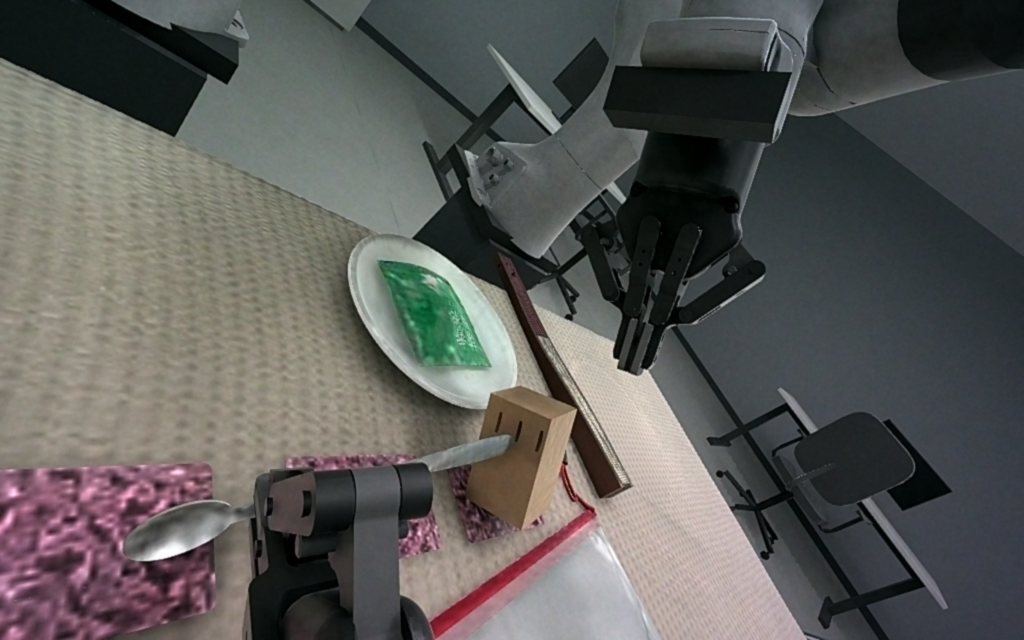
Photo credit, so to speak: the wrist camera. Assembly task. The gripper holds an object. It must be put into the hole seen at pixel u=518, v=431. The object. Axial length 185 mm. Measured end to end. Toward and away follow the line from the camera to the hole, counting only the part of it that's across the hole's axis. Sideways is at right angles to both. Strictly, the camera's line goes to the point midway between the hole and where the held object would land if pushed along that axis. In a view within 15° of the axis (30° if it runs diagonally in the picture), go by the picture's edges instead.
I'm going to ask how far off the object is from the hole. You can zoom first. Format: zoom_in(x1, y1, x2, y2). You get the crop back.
zoom_in(440, 380, 540, 480)
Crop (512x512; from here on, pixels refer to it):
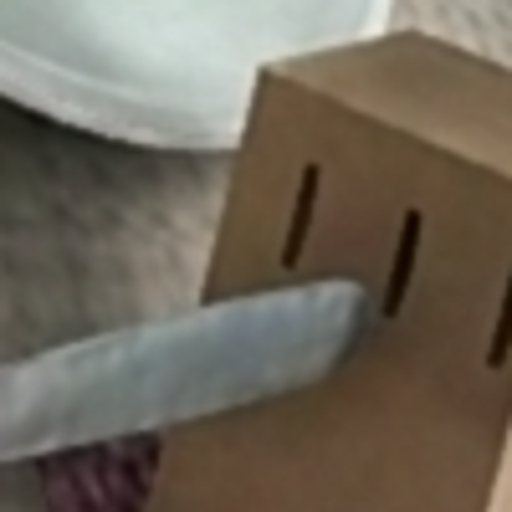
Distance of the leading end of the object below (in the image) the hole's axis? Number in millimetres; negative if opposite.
+4.4
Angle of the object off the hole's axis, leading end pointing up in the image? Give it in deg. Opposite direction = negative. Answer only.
-6
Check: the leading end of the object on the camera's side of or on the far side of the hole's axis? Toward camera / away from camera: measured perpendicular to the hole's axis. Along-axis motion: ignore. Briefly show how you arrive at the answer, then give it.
Leading end at (369, 320), hole at (403, 264)
Gap along the axis ≈ 4.2 mm
Pushed straight in, it lands at (386, 312)
Its miss has a component of 33.6 px away from the camera
Scale that way ≈ 6.96 px/mm
Offset = 33.6 / 6.96 = 4.8 mm
Final answer: far side
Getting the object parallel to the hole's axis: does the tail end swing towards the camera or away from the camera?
towards
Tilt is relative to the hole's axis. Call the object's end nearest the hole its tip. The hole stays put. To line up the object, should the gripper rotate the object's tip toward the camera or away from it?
Rotate the tip 8° away from the camera.
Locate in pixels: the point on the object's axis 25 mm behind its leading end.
(227, 356)
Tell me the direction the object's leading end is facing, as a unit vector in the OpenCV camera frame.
[0.64, 0.05, 0.77]
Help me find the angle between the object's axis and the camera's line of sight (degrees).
41°
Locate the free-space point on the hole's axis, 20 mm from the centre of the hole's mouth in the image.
(319, 300)
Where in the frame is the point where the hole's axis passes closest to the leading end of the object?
(386, 271)
